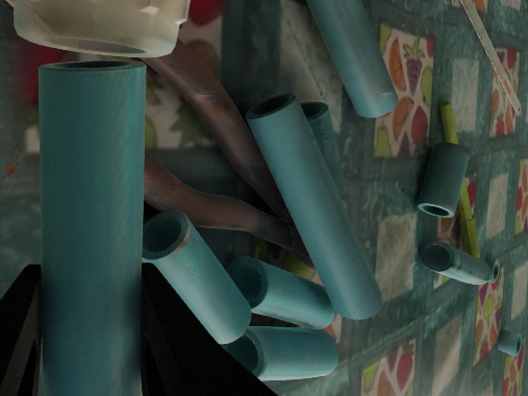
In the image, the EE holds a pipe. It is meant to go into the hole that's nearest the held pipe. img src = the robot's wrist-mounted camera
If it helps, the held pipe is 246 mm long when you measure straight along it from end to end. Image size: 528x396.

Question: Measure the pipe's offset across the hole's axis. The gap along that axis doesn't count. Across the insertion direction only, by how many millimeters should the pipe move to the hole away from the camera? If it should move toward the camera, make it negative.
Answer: +12.3 mm
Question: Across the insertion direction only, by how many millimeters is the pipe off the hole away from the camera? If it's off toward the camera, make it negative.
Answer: -12.3 mm
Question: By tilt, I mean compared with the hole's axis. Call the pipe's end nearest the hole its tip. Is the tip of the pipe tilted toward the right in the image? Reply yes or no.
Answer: no
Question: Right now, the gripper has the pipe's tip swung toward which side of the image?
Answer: Left
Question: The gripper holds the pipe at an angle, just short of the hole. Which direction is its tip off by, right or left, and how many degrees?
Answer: Left, 6 degrees
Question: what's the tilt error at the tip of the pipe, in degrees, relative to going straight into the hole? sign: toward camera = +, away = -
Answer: +7°
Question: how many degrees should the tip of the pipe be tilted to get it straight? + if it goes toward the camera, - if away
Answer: -7°
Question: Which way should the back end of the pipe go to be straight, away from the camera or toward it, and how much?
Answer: Toward the camera, 7 degrees.
